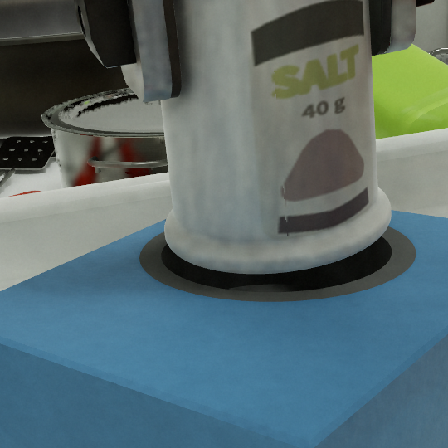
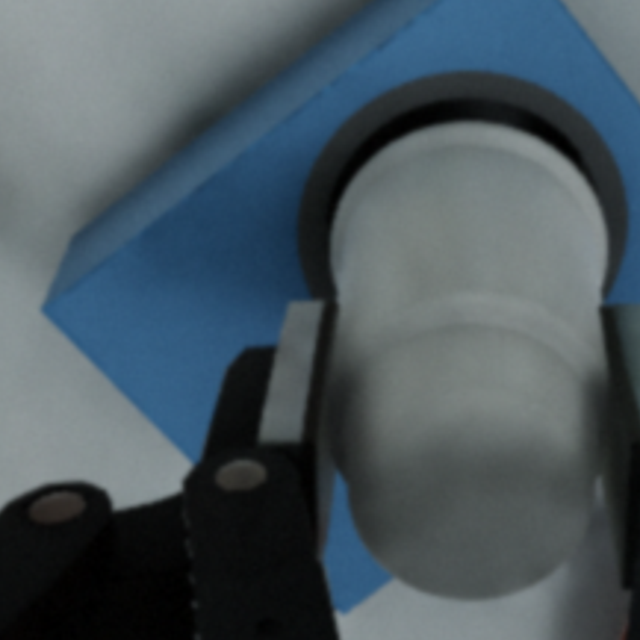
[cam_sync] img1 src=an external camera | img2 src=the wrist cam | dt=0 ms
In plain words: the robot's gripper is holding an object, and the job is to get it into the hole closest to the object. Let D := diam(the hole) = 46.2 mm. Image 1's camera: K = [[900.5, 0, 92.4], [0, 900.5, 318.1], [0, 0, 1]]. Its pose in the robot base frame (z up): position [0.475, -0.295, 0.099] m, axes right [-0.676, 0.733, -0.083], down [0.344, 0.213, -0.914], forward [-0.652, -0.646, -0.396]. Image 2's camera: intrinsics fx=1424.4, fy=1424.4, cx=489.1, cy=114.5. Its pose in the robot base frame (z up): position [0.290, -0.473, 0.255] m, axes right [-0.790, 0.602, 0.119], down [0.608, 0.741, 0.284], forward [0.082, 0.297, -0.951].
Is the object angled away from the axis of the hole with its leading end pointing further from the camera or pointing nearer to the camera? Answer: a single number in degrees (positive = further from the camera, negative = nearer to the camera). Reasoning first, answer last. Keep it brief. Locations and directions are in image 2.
If it were straight, the object would be seen about 23° from end-on
It's seen about 26° from end-on
Its back end leans 26 - 23 = 3° further from the camera, so its leading end points nearer to the camera
=> -3
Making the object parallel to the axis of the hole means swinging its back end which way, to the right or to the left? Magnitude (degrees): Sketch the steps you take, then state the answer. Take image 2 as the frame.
Leading end at (469,247)
50 mm back along its center line: (470,415)
If it were straight, that would be at (509,391)
The difference has a component of 44.5 px to the left
At about 7.73 px/mm, that's 44.5 / 7.73 = 5.8 mm
Its back end leans asin(5.8 / 50) = 7° that way, so its leading end points to the right
=> 7 degrees right
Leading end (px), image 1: (275,226)
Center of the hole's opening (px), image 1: (273,249)
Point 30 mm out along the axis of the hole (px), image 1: (273,102)
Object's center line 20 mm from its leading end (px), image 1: (267,130)
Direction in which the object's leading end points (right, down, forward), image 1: [0.17, 0.87, 0.47]
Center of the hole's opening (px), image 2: (464,231)
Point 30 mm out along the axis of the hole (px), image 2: (485,306)
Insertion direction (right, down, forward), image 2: [-0.12, -0.28, 0.95]
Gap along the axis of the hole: 5.3 mm
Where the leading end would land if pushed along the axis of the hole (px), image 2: (465,235)
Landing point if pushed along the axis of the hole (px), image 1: (275,250)
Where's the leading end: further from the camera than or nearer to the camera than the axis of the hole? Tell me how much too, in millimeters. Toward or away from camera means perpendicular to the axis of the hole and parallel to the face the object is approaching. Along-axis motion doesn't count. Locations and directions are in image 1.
0.6 mm nearer
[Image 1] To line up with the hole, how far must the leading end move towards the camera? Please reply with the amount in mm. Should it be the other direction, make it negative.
-0.6
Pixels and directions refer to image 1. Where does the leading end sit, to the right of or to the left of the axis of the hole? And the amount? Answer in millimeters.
0.4 mm right
